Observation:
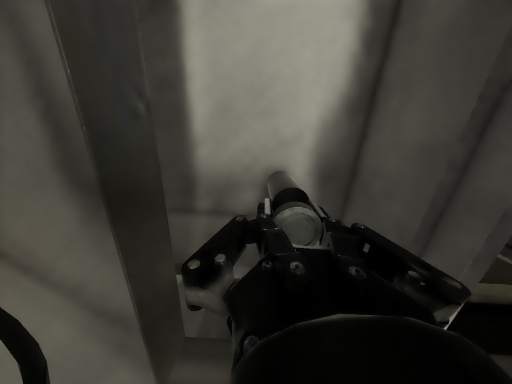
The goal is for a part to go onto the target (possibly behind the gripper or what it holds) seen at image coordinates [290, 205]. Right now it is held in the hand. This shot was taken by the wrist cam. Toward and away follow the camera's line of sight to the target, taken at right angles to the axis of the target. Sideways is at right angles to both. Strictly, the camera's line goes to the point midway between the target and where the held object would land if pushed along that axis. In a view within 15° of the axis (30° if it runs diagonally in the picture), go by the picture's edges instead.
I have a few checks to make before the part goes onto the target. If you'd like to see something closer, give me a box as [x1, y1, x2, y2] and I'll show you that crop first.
[230, 170, 330, 270]
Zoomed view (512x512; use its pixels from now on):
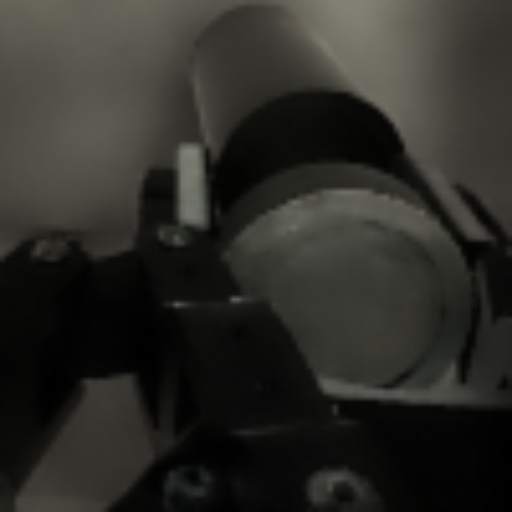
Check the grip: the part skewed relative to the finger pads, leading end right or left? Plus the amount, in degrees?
right, 1 degree
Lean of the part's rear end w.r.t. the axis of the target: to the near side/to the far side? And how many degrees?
near side, 3 degrees
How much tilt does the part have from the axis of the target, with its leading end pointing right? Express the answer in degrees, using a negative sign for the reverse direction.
1
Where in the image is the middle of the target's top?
[310, 180]
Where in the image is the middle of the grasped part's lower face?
[325, 273]
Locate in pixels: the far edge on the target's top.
[343, 258]
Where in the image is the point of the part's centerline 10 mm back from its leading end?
[335, 303]
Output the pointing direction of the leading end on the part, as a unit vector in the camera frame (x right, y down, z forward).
[0.06, -0.28, 0.96]
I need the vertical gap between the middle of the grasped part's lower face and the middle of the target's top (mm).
35.0 mm
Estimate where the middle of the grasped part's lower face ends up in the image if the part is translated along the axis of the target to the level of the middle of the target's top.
[291, 188]
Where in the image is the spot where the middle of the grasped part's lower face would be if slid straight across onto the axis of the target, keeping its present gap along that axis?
[349, 263]
